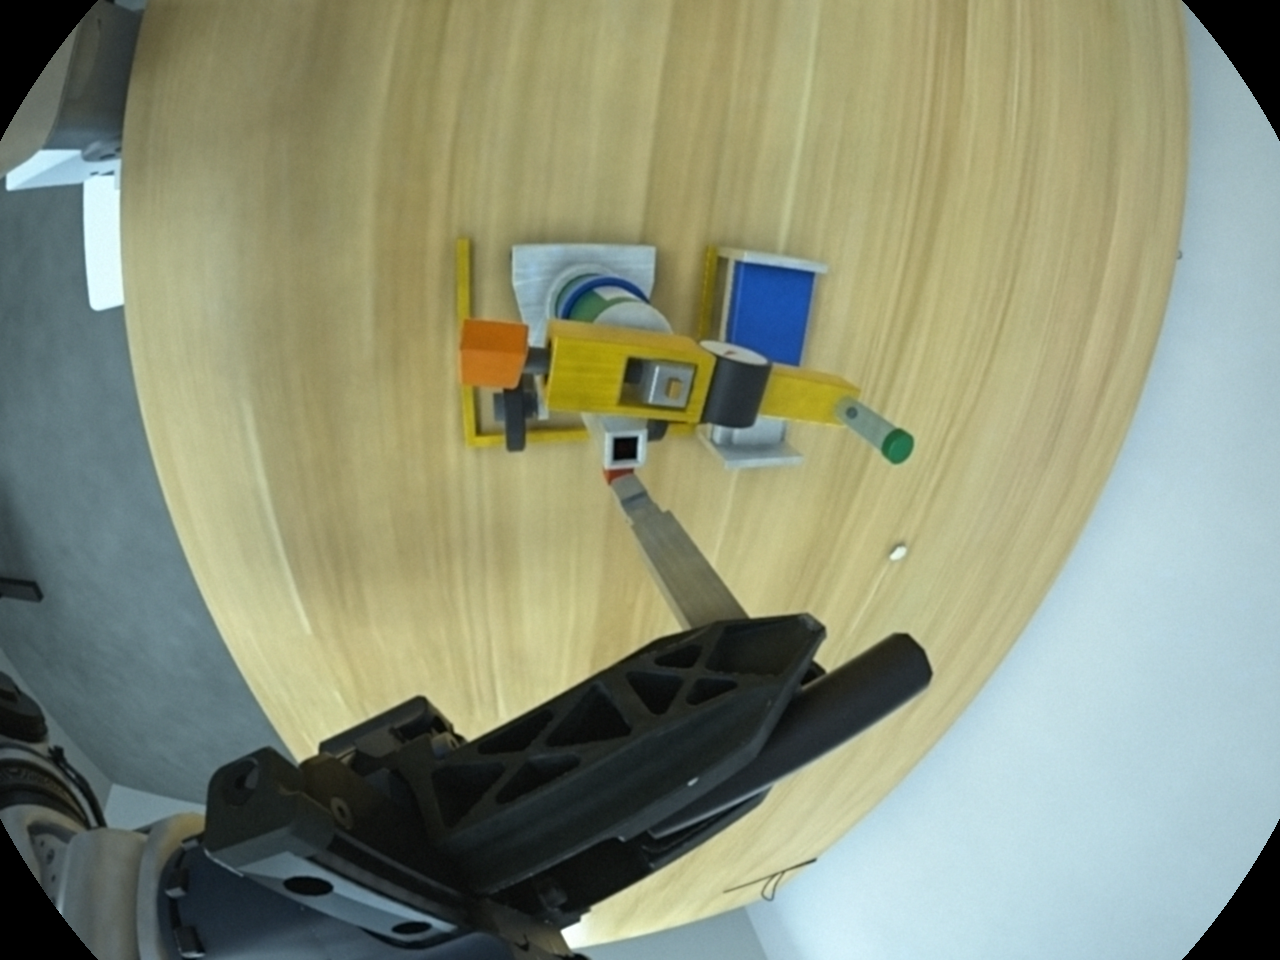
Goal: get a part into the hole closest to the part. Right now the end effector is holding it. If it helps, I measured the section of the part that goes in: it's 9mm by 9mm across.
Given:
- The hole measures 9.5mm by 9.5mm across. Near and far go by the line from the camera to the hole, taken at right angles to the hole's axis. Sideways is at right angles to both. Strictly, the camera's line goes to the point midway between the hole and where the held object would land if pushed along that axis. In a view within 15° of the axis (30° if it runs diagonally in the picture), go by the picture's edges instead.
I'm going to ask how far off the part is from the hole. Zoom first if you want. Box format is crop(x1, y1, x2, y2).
crop(560, 410, 710, 560)
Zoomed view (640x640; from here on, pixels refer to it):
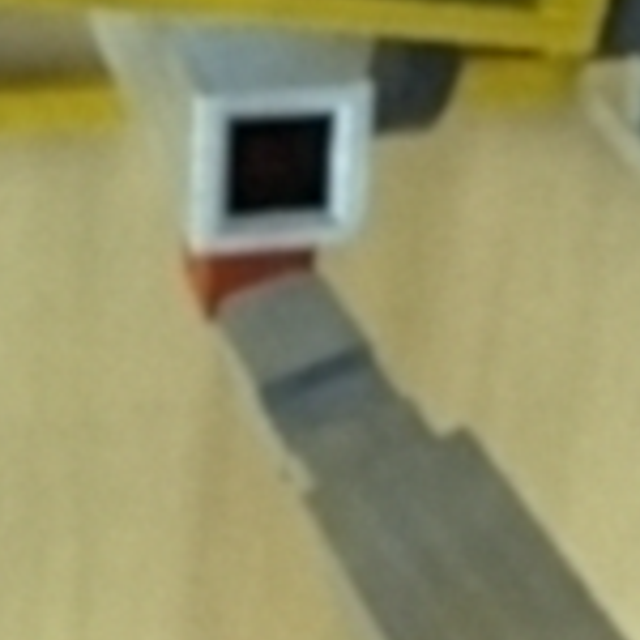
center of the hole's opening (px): (282, 170)
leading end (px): (266, 317)
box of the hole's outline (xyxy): [221, 110, 345, 229]
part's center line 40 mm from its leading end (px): (455, 608)
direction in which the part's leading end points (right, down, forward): [-0.32, -0.45, 0.83]
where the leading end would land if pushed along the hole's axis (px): (221, 225)
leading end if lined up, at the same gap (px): (332, 258)
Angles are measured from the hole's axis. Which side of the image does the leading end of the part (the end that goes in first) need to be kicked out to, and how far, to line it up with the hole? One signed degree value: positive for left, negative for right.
-4°
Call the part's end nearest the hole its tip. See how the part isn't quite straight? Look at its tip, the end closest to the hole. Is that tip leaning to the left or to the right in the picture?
Left
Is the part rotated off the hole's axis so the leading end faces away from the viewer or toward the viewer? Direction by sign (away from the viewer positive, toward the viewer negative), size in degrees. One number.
1
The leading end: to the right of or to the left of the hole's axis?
left
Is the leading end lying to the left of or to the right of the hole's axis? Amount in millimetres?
left, 7 mm
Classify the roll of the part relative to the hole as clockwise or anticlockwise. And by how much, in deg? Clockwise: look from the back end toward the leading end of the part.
anticlockwise, 17 deg
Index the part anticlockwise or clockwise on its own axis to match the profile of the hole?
clockwise
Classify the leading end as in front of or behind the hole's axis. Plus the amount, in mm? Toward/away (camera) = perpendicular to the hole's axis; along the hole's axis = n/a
behind, 2 mm
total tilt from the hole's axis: 4 deg
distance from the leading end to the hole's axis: 7 mm
